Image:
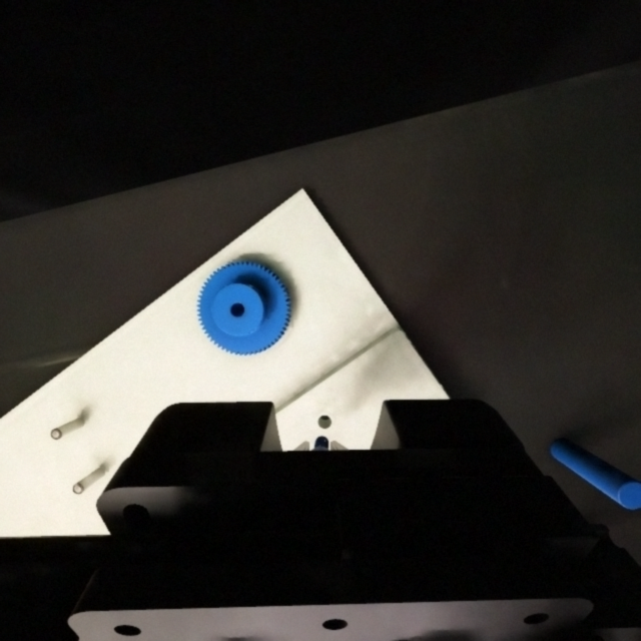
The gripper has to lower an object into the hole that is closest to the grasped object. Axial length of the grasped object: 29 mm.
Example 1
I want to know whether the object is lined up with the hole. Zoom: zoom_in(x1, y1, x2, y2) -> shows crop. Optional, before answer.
zoom_in(270, 390, 380, 500)
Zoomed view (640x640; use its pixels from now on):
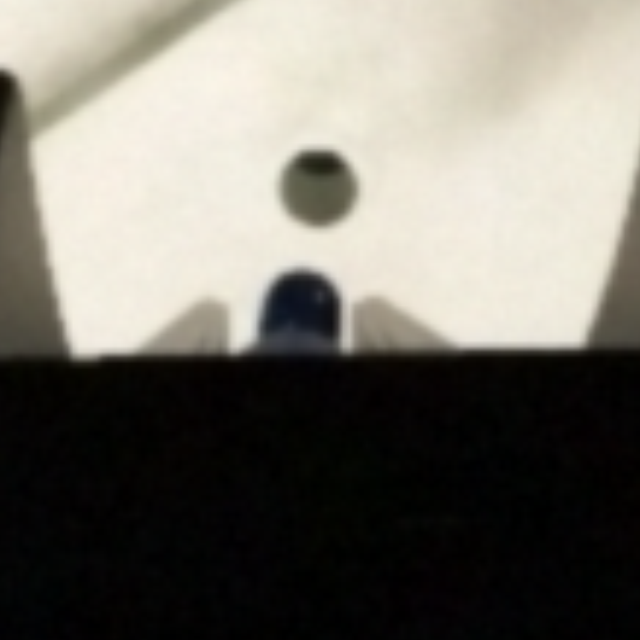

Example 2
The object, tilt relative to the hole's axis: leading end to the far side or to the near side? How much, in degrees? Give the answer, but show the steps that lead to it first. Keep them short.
Leading end at [302, 307]
10 mm back along its center line: [298, 349]
If it were straight, that would be at [297, 358]
The difference has a component of 9.2 px to the near side
At about 10.09 px/mm, that's 9.2 / 10.09 = 0.9 mm
Its back end leans asin(0.9 / 10) = 5° that way, so its leading end points to the far side
=> Far side, 5 deg

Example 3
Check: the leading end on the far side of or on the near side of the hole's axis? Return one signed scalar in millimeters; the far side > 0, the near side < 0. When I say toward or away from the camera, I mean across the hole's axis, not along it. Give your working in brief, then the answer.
Leading end at [302, 307], hole at [318, 188]
Gap along the axis ≈ 19.7 mm
Pushed straight in, it lands at [309, 222]
Its miss has a component of 34.6 px to the far side
Scale that way ≈ 8.58 px/mm
Offset = 34.6 / 8.58 = 4.0 mm
=> 4.0

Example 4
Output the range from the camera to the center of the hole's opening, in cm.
20.1 cm

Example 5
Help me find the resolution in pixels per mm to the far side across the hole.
8.6

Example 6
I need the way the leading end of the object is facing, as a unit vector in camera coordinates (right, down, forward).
[0.04, 0.02, 1.00]
